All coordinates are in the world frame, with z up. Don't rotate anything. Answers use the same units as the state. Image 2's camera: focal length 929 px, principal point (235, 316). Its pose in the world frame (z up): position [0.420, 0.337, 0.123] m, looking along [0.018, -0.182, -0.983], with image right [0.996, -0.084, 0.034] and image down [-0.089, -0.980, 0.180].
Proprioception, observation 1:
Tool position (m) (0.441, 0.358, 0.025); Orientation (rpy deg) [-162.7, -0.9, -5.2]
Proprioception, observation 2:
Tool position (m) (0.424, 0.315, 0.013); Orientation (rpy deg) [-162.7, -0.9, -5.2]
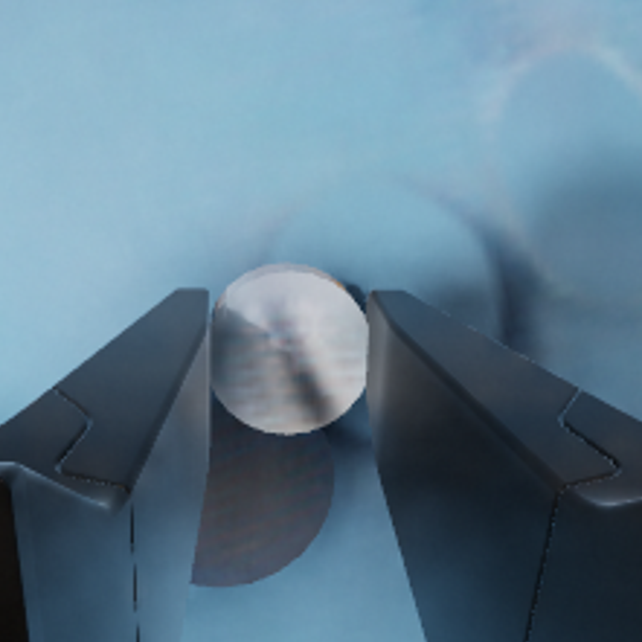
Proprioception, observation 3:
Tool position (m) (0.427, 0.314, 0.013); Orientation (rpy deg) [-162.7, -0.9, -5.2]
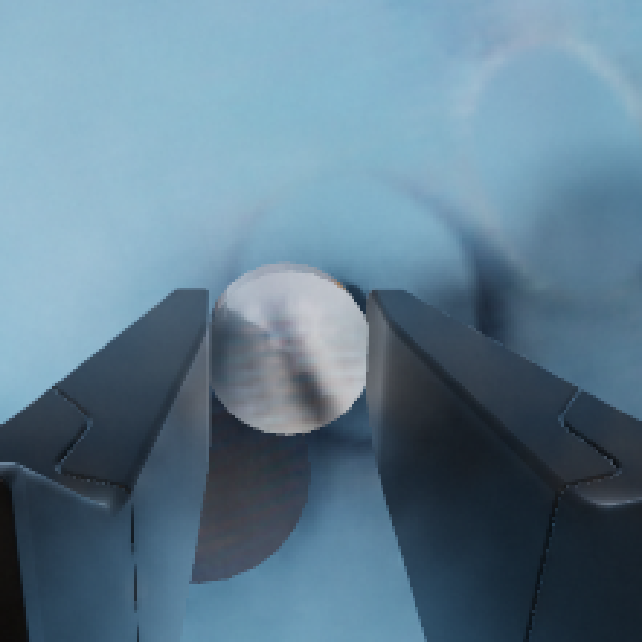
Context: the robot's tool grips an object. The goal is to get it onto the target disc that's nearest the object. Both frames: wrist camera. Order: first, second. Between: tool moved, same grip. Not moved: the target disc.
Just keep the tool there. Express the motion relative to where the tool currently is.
(0.000, 0.000, 0.000)

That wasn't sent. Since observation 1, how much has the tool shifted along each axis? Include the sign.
(-0.014, -0.044, -0.012)
